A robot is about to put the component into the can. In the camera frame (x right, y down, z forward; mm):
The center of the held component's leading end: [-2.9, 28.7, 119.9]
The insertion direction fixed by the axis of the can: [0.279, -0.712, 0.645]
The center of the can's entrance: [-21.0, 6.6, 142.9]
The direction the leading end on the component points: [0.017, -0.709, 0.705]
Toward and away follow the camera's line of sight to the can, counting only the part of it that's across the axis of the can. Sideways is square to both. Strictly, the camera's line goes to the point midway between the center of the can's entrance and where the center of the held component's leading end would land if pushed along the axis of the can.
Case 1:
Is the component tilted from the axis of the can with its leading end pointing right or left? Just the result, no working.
Left

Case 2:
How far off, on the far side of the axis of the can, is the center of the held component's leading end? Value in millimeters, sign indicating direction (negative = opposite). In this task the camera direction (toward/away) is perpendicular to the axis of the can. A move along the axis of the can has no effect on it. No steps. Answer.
-9.6

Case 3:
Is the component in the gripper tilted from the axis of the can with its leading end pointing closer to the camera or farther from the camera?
Farther

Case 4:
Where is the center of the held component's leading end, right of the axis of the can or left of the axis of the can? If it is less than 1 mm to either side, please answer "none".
Right
